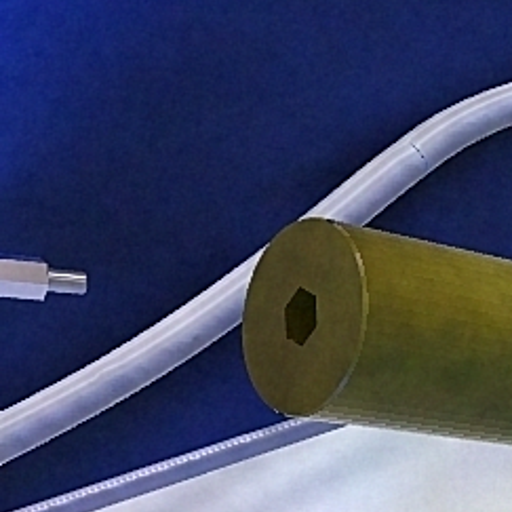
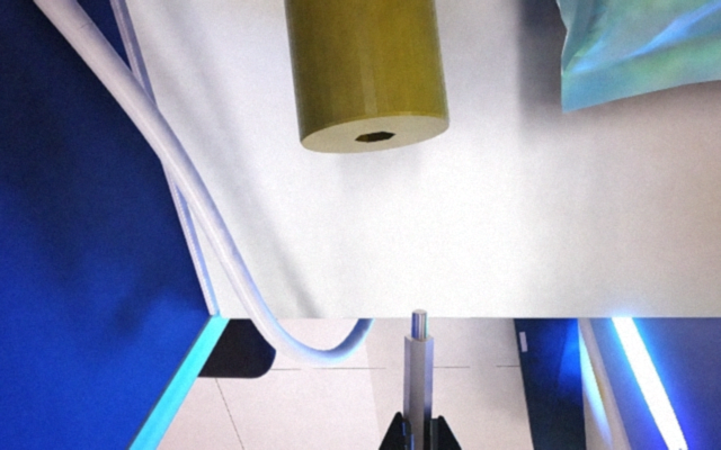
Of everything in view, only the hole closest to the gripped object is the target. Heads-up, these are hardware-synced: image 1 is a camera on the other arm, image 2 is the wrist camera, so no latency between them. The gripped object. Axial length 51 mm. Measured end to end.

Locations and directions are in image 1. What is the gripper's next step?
Swing the gripped object's tail end 4.8 degrees toward the top of the picture and 9.7 degrees to the near side, pivoting on its leading end. Shift the gripped object 0.005 m to the far side. Then push it straight in.
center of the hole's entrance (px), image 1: x=300, y=316
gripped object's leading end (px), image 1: x=84, y=283
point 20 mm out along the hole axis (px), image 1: x=170, y=293
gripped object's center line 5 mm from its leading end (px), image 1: x=42, y=279
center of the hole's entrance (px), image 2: x=375, y=137
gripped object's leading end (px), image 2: x=419, y=311
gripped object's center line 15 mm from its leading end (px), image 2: x=418, y=386
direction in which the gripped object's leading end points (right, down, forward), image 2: [0.01, -0.99, -0.11]
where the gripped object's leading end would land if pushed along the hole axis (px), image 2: x=398, y=133
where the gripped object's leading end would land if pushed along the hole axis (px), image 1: x=319, y=324
